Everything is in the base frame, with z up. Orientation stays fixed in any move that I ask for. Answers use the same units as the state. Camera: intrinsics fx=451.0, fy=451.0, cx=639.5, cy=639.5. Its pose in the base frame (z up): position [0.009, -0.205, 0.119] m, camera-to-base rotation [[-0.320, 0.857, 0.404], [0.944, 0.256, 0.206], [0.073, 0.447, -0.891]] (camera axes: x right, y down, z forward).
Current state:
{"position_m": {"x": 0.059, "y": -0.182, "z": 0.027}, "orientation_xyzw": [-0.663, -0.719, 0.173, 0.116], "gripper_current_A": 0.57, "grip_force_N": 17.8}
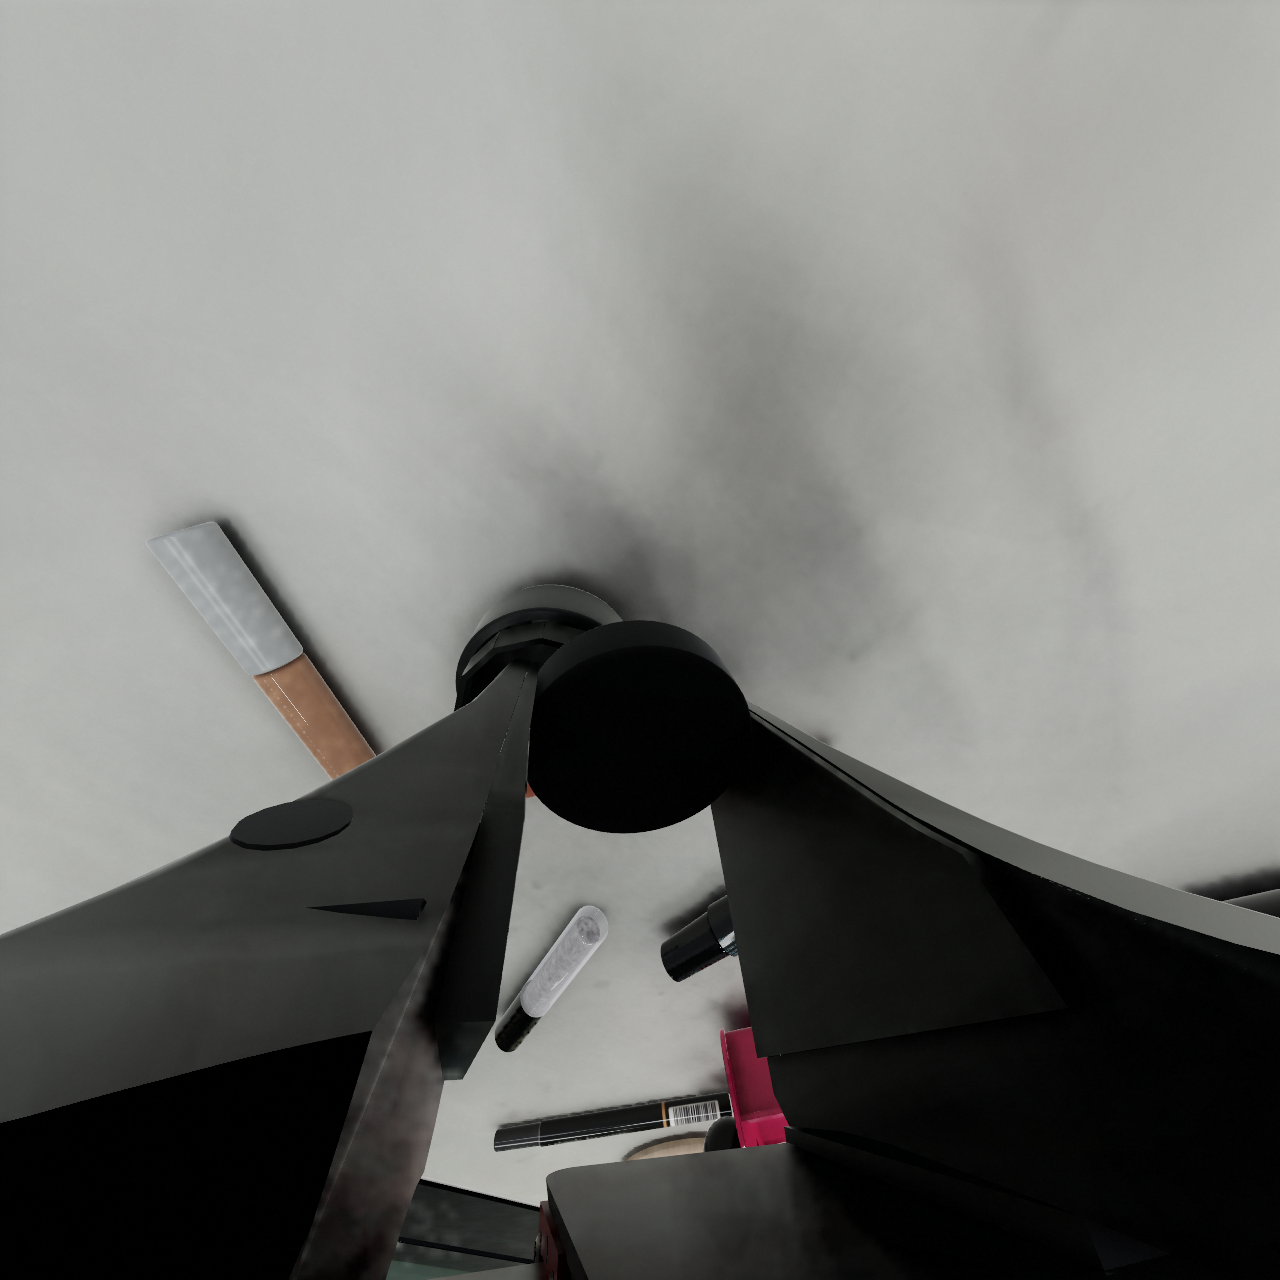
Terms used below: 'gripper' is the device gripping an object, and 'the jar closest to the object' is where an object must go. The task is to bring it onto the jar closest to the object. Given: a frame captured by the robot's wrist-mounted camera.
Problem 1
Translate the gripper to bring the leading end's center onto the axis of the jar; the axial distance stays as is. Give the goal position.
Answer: {"x": 0.068, "y": -0.201, "z": 0.027}
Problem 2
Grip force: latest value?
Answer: 17.8 N
